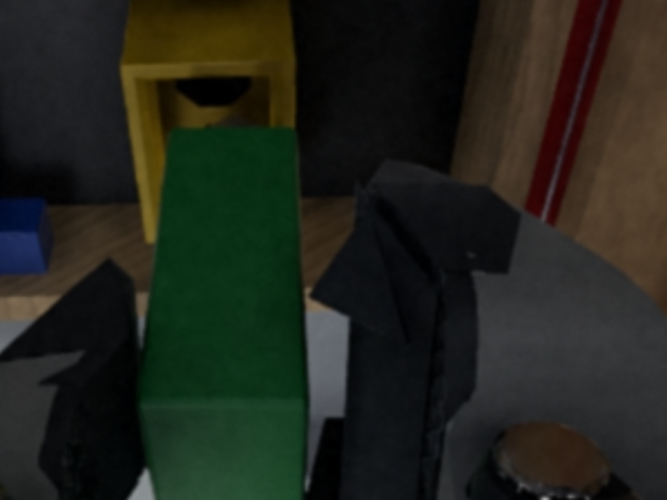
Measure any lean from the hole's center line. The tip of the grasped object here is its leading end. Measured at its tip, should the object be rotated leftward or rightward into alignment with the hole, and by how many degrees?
Leftward, 2°

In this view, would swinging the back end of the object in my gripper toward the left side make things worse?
Yes

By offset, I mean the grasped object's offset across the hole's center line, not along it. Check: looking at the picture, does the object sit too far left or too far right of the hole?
Too far right

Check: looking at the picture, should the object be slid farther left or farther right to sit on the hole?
Farther left

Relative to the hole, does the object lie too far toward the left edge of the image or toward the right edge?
It lies too far toward the right edge.

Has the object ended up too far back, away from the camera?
No

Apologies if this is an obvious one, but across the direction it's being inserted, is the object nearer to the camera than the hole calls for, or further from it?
nearer

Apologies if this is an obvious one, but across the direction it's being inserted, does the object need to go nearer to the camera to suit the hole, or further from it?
further
